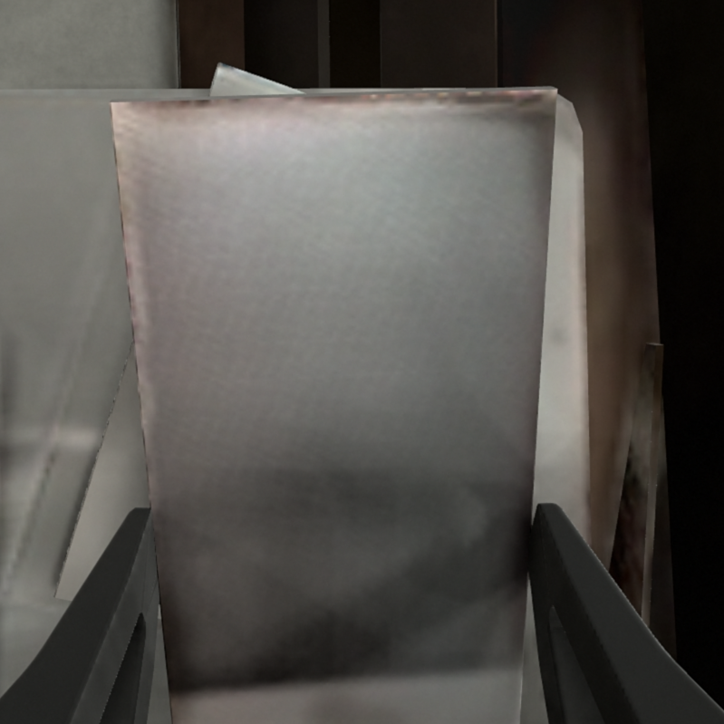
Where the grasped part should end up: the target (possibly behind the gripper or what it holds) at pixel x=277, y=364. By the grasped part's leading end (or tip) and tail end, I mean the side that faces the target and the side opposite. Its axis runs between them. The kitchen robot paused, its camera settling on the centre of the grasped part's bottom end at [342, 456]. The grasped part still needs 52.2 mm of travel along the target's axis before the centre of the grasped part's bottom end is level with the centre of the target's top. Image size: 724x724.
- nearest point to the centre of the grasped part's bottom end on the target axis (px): [334, 407]
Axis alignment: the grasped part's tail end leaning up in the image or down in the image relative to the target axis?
down
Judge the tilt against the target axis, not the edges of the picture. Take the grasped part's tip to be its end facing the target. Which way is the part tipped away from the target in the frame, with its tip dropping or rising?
rising
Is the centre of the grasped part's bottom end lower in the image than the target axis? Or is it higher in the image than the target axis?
lower
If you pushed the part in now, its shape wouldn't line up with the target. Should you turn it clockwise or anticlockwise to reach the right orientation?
Turn it clockwise.
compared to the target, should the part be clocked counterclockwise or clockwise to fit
clockwise
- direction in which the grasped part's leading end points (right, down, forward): [-0.08, -0.32, 0.94]
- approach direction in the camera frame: [-0.24, -0.02, 0.97]
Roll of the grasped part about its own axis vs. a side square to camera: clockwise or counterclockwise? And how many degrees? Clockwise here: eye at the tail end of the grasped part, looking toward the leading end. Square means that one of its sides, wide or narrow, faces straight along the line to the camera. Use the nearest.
clockwise, 6.5°
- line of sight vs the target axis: 12.4°
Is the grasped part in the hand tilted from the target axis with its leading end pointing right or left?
right
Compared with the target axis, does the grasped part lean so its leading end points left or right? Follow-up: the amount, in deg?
right, 8.8°
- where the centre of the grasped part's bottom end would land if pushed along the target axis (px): [283, 400]
